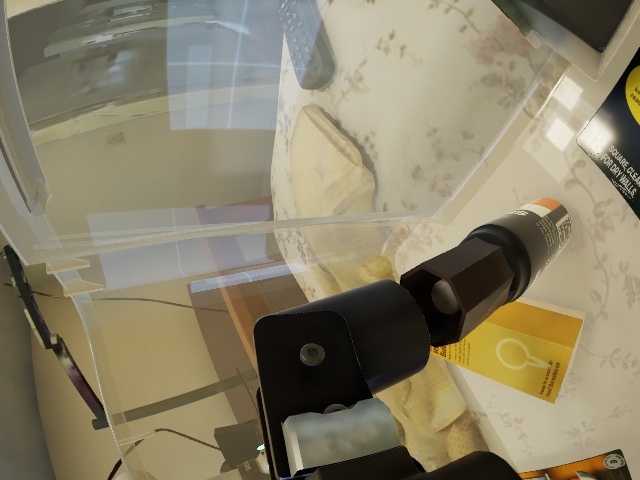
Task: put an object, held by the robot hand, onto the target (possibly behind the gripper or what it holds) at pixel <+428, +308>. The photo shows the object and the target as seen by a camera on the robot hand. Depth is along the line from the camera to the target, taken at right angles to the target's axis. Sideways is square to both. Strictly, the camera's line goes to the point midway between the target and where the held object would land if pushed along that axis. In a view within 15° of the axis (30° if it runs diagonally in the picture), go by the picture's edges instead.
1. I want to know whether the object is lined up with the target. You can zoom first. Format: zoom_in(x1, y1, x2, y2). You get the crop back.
zoom_in(310, 200, 500, 390)
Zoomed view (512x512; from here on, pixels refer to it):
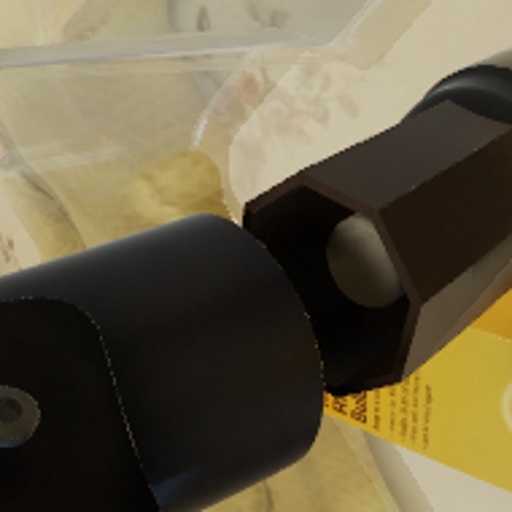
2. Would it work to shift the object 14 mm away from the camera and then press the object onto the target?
No. That move goes the wrong way. Tilt the object's back end 5.4 deg down in the image and 4.3 deg toward the camera, pivoting on its leading end. Move the object 14 mm toward the camera. Then push it straight on.
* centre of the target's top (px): (320, 291)
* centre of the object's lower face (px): (232, 343)
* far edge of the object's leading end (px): (178, 374)
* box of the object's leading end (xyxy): [158, 212, 324, 467]
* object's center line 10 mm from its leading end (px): (166, 371)
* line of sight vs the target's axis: 47.9 deg
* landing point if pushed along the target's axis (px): (260, 327)
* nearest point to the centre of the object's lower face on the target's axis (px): (291, 308)
